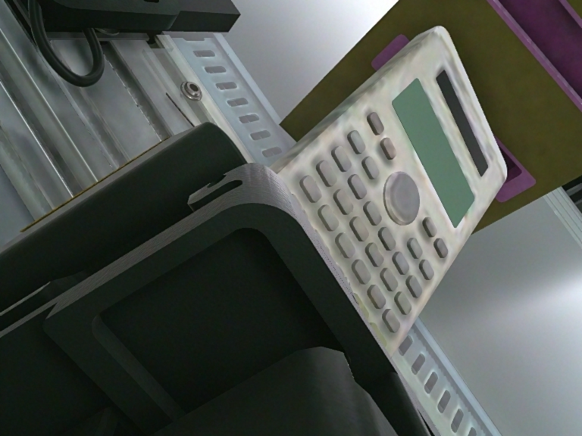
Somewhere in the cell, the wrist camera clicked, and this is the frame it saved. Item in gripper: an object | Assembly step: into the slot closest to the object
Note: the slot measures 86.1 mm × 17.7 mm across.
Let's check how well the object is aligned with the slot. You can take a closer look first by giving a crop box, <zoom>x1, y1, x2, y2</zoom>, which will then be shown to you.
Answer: <zoom>222, 0, 582, 360</zoom>
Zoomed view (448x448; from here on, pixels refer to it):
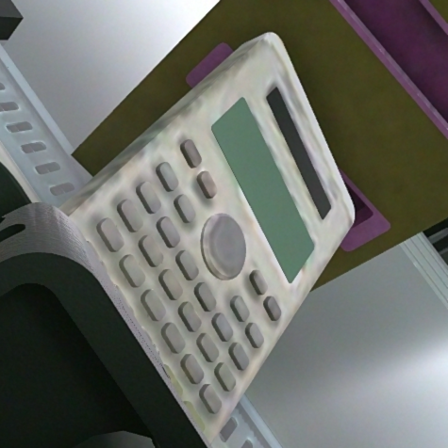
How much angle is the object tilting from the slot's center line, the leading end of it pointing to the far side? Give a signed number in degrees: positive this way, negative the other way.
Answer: -9
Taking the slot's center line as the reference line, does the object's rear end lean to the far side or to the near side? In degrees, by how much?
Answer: far side, 9 deg
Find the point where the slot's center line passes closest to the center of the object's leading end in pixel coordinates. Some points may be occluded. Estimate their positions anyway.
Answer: (287, 164)
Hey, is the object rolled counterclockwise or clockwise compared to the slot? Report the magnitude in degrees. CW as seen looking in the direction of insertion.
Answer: clockwise, 16 deg
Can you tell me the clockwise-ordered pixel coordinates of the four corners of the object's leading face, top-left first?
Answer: (251, 45), (280, 31), (357, 209), (328, 214)
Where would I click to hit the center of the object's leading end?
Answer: (306, 130)
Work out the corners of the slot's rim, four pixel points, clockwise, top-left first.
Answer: (201, 91), (235, 60), (375, 214), (337, 237)
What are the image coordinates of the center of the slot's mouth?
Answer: (289, 153)
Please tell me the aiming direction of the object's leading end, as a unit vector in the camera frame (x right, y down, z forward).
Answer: [0.59, -0.60, 0.54]
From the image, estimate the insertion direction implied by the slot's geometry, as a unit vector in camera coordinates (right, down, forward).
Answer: [0.34, -0.55, 0.76]
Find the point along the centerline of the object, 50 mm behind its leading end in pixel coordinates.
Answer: (247, 200)
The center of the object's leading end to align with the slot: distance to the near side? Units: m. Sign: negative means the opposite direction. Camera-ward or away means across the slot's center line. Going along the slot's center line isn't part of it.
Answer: -0.0146
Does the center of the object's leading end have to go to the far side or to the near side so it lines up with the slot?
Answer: far side
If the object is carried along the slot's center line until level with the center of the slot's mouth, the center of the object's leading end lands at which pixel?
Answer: (307, 120)
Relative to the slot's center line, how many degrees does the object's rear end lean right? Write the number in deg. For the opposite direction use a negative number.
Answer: -17
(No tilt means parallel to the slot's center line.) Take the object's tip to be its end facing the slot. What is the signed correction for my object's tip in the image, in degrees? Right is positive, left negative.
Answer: -17°
